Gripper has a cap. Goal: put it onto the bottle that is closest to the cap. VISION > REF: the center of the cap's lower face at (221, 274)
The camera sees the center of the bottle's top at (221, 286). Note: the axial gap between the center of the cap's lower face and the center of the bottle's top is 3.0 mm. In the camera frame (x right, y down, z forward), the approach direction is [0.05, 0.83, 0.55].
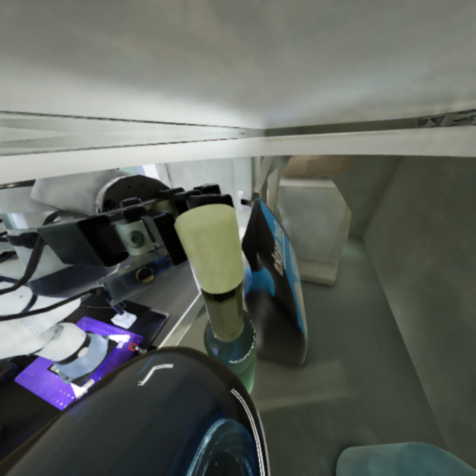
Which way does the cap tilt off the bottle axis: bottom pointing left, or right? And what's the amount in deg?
right, 3.9°
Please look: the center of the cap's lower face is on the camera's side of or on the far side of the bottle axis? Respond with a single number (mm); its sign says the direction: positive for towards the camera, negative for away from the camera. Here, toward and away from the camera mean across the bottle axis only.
-5
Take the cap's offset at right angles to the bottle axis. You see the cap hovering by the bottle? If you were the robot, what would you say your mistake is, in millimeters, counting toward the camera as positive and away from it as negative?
-5 mm
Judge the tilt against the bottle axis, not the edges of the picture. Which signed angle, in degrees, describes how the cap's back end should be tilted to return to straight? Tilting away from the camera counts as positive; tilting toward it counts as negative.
-3.0°
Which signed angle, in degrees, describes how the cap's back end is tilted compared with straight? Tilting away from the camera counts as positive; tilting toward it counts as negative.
+3.0°
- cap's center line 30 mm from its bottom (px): (208, 223)
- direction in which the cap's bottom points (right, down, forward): [0.13, 0.85, 0.52]
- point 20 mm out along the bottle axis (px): (215, 255)
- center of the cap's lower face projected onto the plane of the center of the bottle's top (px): (222, 278)
